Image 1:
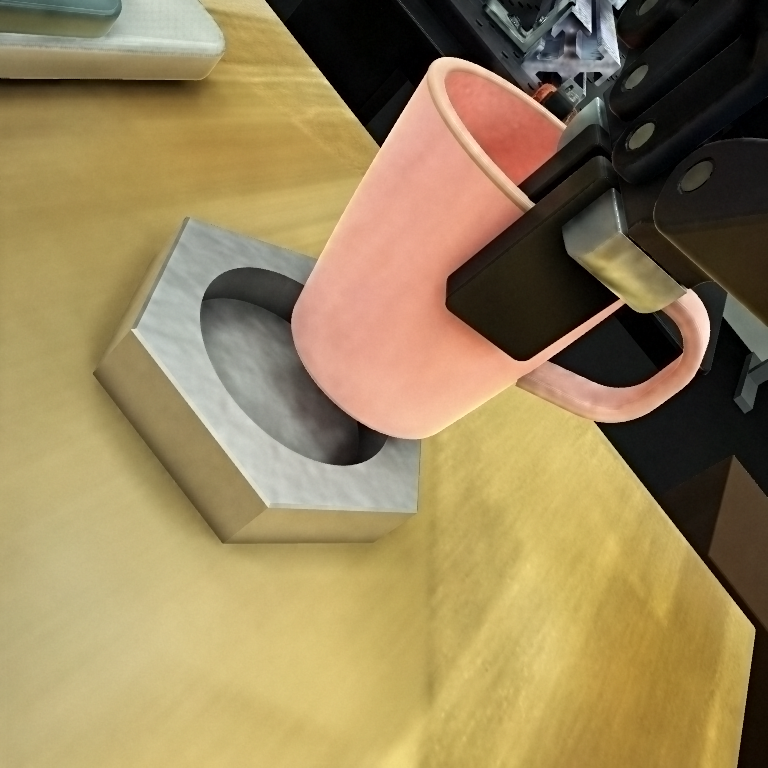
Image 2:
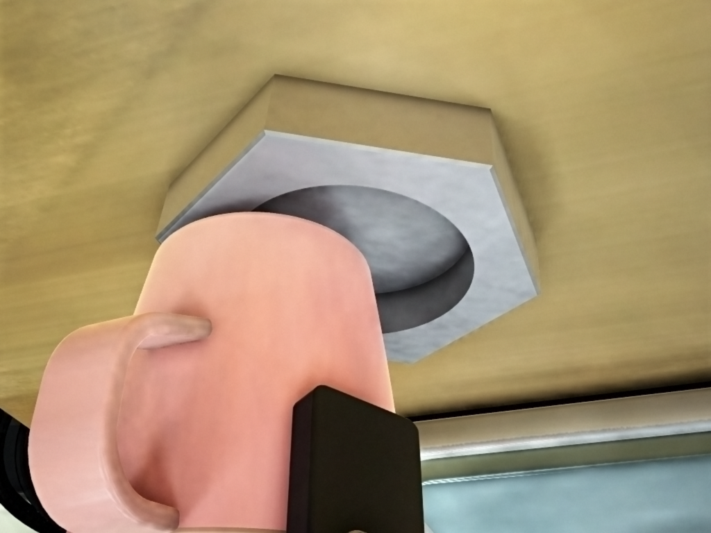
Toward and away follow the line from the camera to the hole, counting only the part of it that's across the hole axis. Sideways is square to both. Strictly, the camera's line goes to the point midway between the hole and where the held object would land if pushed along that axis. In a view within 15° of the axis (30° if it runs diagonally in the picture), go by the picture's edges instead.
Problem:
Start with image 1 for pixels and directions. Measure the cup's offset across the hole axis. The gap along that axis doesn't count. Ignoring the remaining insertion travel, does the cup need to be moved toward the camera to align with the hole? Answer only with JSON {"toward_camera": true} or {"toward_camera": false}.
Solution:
{"toward_camera": true}

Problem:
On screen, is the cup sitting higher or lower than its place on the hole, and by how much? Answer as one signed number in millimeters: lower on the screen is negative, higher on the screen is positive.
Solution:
-11.2 mm

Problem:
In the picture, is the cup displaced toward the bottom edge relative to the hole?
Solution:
Yes

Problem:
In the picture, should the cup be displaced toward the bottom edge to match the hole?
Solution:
No

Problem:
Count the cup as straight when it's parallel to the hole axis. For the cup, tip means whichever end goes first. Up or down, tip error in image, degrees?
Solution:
Down 6.1°

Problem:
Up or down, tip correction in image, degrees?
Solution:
Up 6.1°

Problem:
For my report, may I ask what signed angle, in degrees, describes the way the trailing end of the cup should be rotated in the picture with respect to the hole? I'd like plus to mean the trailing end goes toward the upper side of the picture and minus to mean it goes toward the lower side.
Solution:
-6.1°
